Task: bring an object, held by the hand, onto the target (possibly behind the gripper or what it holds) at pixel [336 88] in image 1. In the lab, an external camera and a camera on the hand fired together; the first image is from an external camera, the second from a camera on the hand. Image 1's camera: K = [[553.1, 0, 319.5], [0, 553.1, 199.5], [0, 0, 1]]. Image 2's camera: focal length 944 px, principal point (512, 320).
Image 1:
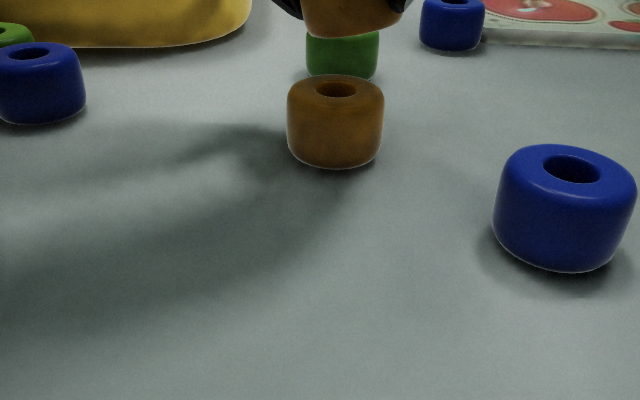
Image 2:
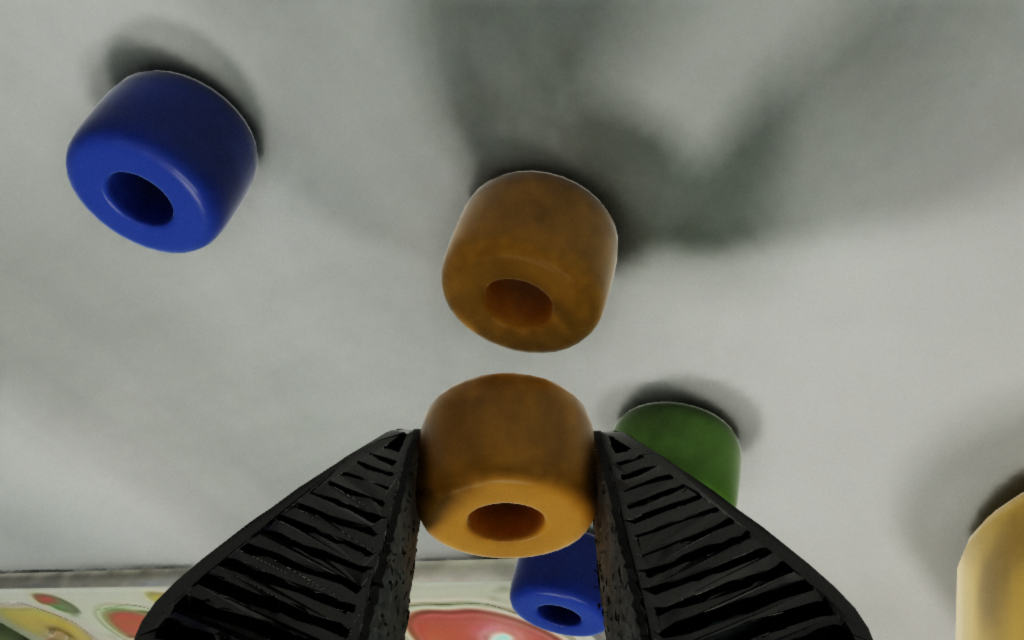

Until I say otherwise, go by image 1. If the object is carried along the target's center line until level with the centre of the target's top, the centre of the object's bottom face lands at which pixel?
(352, 74)

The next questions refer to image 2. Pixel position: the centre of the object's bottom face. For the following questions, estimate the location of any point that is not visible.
(507, 417)

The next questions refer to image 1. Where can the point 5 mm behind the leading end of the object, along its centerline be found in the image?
(352, 10)

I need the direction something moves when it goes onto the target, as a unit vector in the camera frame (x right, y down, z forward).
[-0.03, 0.84, 0.55]

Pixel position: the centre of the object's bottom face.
(355, 28)

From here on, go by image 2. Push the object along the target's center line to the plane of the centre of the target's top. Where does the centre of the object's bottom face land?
(526, 353)

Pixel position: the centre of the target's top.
(517, 305)

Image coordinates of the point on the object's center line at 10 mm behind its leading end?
(506, 470)

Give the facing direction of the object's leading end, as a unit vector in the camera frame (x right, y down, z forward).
[0.01, -0.77, 0.64]

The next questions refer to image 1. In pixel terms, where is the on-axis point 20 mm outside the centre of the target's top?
(339, 15)

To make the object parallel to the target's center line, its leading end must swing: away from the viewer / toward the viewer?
Away

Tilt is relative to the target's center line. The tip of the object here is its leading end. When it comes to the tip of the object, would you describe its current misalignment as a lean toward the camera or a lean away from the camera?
Toward

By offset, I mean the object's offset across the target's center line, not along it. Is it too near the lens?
No

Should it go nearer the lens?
Yes

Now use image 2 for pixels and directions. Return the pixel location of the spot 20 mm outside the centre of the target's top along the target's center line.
(485, 403)

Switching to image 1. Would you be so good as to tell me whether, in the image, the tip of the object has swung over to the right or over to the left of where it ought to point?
It has swung 12° over to the right.

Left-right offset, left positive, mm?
-4.5 mm

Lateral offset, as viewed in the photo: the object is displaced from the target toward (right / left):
Right

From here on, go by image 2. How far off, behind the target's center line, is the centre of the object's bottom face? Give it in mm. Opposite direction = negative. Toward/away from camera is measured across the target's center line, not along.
11.6

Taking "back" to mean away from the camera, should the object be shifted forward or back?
forward

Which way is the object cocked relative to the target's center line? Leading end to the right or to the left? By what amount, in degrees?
13° left
